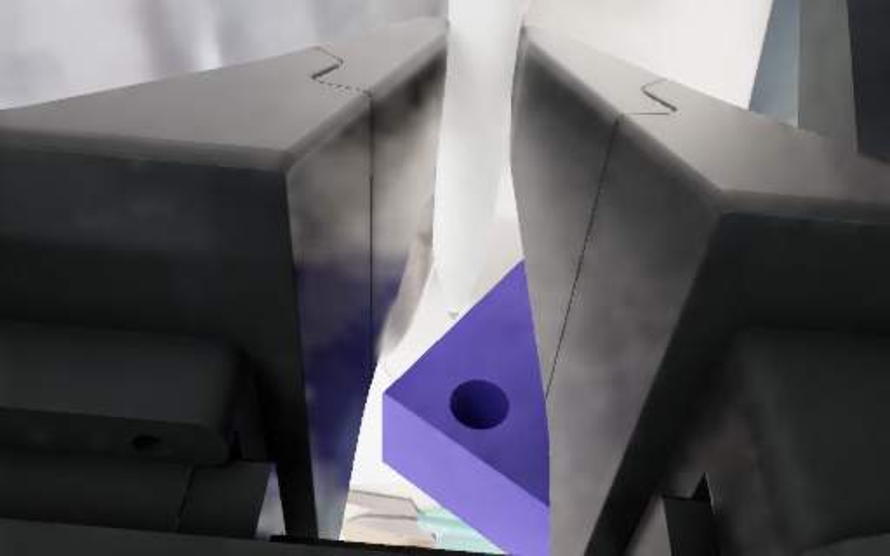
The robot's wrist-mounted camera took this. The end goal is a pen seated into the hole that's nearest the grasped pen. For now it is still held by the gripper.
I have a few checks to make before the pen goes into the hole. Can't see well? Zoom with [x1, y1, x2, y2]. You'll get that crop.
[300, 80, 650, 430]
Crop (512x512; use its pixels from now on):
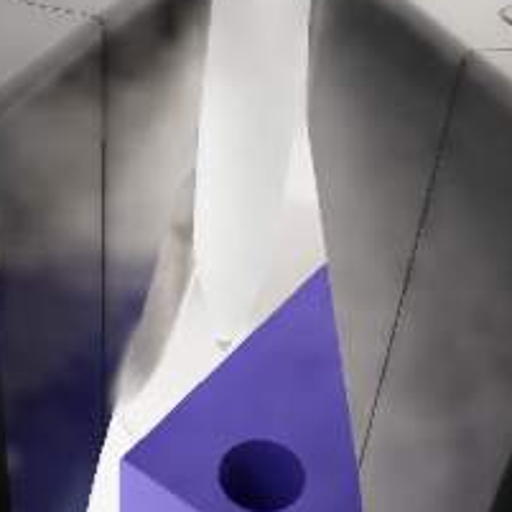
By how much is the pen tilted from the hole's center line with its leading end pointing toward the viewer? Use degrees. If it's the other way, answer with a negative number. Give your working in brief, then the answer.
If it were straight, the pen would be seen about 41° from end-on
It's seen about 41° from end-on
Its back end leans 41 - 41 = 0°
So: 0
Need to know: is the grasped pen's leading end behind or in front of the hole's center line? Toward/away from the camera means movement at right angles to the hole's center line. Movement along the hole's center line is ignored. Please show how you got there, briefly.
Leading end at (223, 350), hole at (261, 475)
Gap along the axis ≈ 13.9 mm
Pushed straight in, it lands at (216, 414)
Its miss has a component of 54.1 px away from the viewer
Scale that way ≈ 5.79 px/mm
Offset = 54.1 / 5.79 = 9.3 mm
So: behind
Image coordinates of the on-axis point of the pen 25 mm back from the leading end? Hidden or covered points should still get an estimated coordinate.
(237, 212)
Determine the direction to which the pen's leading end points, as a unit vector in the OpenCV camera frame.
[-0.06, 0.69, 0.72]
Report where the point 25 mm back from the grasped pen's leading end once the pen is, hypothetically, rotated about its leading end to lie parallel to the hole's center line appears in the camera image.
(236, 211)
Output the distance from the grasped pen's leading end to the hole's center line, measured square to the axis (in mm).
11.8
